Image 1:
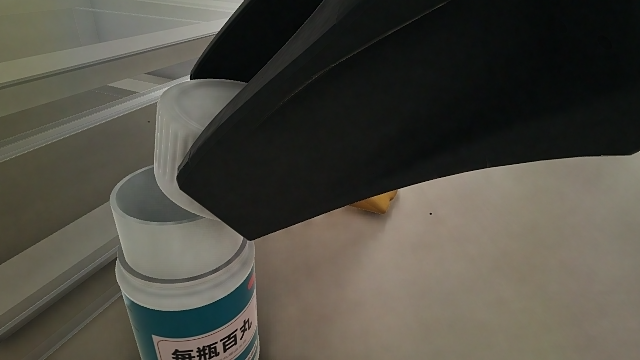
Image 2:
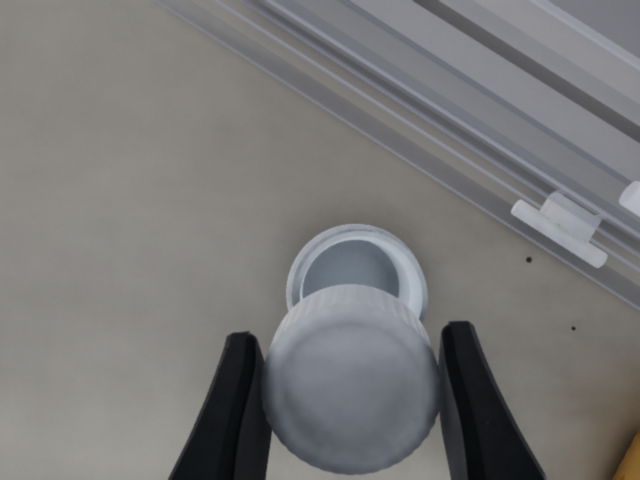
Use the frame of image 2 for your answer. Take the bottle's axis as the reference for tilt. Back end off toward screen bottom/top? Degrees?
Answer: Toward screen bottom, 12°
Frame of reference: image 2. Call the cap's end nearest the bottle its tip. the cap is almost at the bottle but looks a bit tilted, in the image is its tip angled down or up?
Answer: its tip is angled up.
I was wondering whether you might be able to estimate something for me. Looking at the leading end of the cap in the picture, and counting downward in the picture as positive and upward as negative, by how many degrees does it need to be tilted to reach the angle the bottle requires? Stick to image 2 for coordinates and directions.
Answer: +12°
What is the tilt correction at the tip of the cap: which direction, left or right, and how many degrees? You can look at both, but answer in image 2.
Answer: Left, 3°
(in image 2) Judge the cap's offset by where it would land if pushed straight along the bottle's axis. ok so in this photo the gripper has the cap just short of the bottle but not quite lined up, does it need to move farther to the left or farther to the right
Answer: farther to the right
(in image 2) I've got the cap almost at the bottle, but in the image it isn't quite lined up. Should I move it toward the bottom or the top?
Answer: top
